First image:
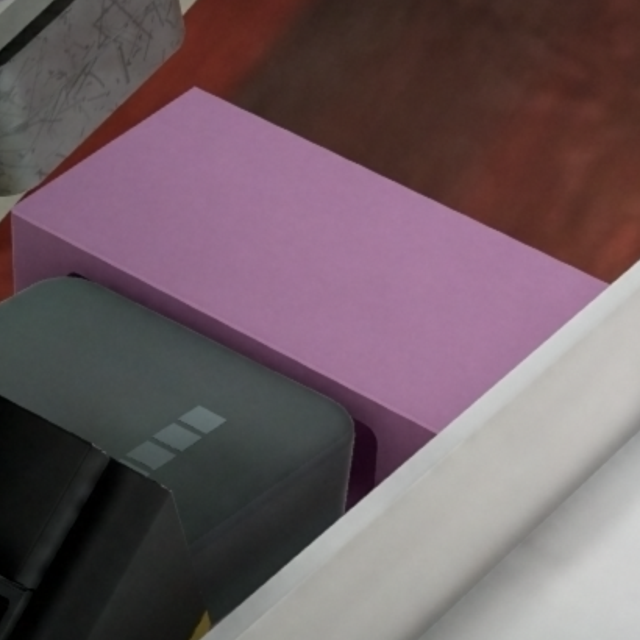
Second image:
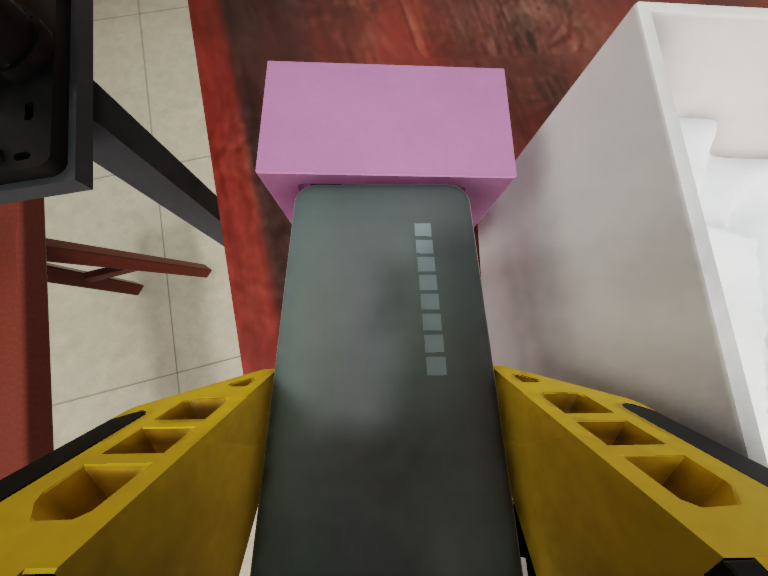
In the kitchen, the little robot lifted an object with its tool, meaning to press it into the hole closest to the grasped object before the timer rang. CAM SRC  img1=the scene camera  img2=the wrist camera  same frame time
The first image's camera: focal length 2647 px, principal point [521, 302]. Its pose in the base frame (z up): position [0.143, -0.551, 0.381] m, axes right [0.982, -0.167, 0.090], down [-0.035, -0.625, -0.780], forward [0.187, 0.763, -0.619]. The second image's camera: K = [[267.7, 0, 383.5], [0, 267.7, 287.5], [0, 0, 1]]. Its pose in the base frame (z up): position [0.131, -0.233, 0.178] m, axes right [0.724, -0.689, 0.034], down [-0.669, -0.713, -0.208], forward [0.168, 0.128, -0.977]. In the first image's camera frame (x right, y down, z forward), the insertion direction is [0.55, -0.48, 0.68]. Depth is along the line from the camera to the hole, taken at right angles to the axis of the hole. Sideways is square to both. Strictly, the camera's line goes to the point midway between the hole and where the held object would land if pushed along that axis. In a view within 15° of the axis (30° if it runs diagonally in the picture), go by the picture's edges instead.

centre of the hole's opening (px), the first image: [216, 397]
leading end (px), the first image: [210, 389]
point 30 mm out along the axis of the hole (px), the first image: [106, 484]
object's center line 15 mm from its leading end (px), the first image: [157, 423]
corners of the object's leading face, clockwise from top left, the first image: [81, 270], [358, 406], [343, 511], [74, 373]
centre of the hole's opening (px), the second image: [381, 200]
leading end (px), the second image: [382, 199]
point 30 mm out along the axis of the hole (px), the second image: [382, 263]
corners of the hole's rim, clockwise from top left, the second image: [295, 183], [468, 186], [451, 214], [309, 212]
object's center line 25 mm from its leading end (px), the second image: [382, 250]
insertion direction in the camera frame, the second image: [0.00, -0.98, 0.21]
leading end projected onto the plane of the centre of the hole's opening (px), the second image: [382, 196]
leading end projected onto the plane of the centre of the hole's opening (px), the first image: [216, 384]

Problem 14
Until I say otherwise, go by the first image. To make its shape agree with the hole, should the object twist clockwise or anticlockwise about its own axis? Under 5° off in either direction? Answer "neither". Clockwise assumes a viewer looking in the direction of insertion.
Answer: neither

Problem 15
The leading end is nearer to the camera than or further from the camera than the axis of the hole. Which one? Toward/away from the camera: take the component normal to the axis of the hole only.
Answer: nearer

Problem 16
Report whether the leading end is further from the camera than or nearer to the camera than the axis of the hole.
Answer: nearer

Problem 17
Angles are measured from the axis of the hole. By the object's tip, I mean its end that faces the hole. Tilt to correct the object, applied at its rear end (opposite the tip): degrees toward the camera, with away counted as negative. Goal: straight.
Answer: -6°

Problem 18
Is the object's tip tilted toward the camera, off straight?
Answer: No.

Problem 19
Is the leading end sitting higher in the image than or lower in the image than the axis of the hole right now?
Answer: higher
